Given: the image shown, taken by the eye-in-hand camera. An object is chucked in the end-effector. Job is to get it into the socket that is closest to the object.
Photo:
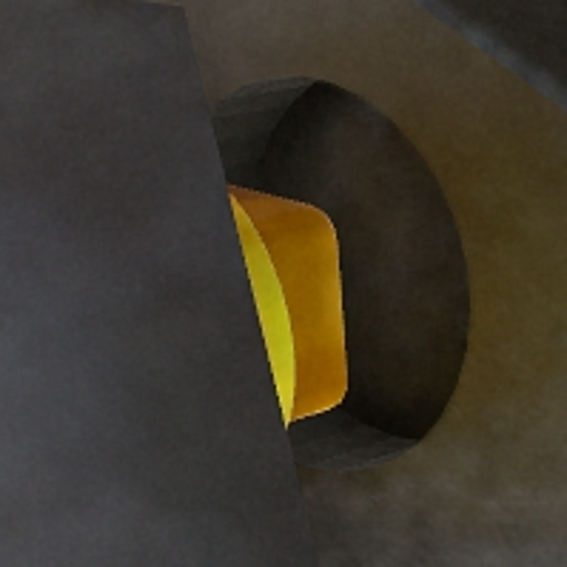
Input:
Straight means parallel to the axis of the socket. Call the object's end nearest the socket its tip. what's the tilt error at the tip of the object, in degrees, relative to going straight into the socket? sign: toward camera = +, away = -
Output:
+10.7°
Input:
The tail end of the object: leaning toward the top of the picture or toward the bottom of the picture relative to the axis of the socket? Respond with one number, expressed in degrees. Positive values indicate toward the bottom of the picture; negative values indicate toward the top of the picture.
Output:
1.3
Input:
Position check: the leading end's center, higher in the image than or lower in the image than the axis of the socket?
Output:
Lower
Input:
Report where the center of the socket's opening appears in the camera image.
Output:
[304, 274]
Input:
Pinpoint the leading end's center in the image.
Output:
[279, 290]
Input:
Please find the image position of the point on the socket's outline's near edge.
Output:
[460, 234]
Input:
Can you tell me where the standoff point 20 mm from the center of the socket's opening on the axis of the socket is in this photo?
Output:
[104, 323]
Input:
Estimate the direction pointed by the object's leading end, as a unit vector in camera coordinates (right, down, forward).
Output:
[0.88, -0.18, 0.43]
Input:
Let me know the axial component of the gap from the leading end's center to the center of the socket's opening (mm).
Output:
2 mm
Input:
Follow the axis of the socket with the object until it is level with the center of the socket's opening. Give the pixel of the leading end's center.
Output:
[302, 284]
